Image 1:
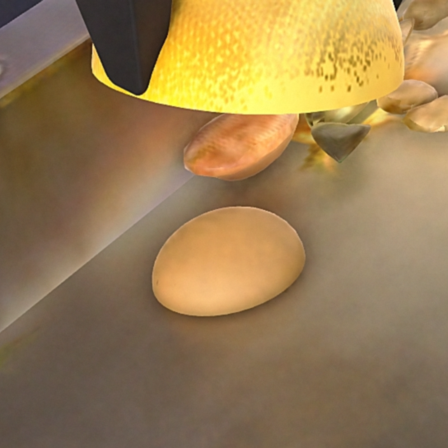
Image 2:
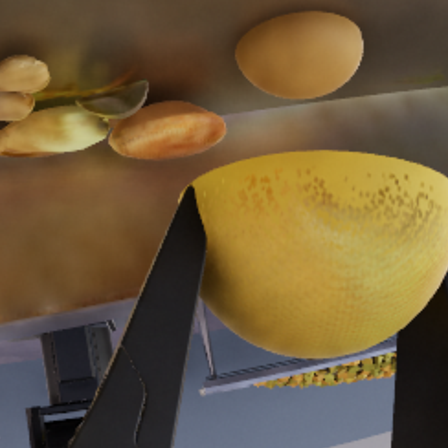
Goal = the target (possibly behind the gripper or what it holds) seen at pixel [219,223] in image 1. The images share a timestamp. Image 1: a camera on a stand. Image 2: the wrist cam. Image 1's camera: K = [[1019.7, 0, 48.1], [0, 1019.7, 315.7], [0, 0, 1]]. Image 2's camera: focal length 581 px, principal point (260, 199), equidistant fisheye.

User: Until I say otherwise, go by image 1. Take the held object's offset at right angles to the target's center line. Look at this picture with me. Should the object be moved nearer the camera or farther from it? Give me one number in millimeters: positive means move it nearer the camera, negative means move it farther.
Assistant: +2.2 mm
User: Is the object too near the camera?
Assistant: No
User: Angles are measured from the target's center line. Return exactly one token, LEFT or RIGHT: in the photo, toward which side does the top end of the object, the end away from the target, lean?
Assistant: RIGHT
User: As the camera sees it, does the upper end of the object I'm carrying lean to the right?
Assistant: Yes
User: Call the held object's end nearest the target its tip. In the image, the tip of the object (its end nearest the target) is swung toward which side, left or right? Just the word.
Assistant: left
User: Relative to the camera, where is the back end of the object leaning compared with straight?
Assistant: Away from the camera
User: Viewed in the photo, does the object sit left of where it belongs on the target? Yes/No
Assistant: No
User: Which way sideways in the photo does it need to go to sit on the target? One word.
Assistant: left
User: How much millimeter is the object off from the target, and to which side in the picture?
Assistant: 8.2 mm to the right
